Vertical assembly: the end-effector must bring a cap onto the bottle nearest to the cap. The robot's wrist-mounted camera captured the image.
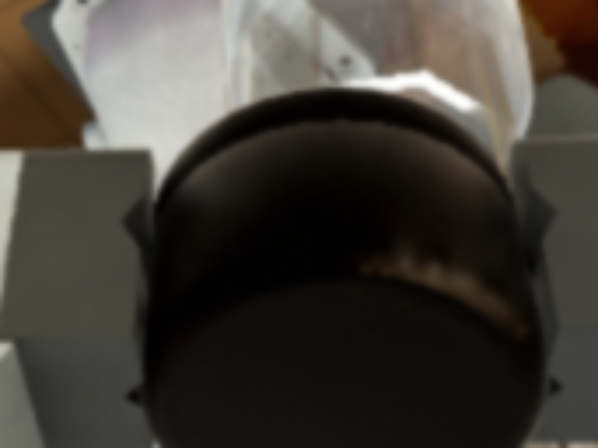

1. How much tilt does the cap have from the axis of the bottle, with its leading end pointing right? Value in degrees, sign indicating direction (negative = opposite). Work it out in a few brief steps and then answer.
Leading end at (332, 228)
10 mm back along its center line: (338, 322)
If it were straight, that would be at (337, 317)
The difference has a component of 1.3 px right
At about 13.1 px/mm, that's 1.3 / 13.1 = 0.1 mm
Its back end leans asin(0.1 / 10) = 1° that way, so its leading end points left
Answer: -1
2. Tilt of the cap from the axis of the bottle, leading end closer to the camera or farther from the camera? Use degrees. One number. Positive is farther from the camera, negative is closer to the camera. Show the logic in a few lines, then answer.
Leading end at (332, 228)
10 mm back along its center line: (338, 322)
If it were straight, that would be at (337, 317)
The difference has a component of 4.9 px farther from the camera
At about 9.88 px/mm, that's 4.9 / 9.88 = 0.5 mm
Its back end leans asin(0.5 / 10) = 3° that way, so its leading end points closer to the camera
Answer: -3
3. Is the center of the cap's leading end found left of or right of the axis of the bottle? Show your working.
Leading end at (332, 228), bottle at (387, 188)
Gap along the axis ≈ 4.6 mm
Pushed straight on, it lands at (330, 191)
Its miss has a component of 57.6 px left
Scale that way ≈ 11.57 px/mm
Offset = 57.6 / 11.57 = 5.0 mm
Answer: Left
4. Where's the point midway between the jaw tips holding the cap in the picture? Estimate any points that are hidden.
(330, 172)
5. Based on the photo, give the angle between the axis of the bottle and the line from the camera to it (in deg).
40°
